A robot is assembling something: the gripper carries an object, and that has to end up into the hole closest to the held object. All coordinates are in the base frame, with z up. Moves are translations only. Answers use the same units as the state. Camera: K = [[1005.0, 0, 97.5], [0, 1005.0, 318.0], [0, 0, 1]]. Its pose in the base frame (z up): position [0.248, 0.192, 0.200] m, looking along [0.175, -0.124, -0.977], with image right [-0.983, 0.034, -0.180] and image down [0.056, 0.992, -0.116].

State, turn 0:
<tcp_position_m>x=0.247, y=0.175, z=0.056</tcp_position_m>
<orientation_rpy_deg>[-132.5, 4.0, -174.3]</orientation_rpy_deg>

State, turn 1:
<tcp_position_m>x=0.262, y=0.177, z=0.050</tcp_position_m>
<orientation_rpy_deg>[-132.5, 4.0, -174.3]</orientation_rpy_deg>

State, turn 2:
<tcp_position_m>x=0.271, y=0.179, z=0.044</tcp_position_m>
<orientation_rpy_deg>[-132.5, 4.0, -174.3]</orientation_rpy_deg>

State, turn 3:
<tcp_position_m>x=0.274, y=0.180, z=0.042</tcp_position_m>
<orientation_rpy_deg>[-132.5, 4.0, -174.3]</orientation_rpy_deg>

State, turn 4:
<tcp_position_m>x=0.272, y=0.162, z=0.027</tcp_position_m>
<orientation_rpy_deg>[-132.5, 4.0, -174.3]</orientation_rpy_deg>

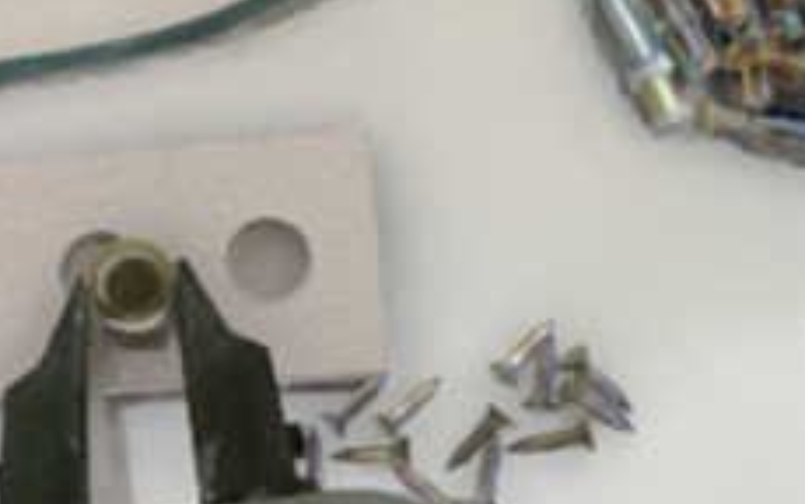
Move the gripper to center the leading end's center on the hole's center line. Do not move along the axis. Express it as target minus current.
x=0.008, y=-0.006, z=0.000
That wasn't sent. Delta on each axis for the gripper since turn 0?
x=0.025, y=-0.013, z=-0.029
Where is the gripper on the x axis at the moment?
0.272
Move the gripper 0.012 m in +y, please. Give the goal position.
x=0.272, y=0.174, z=0.027
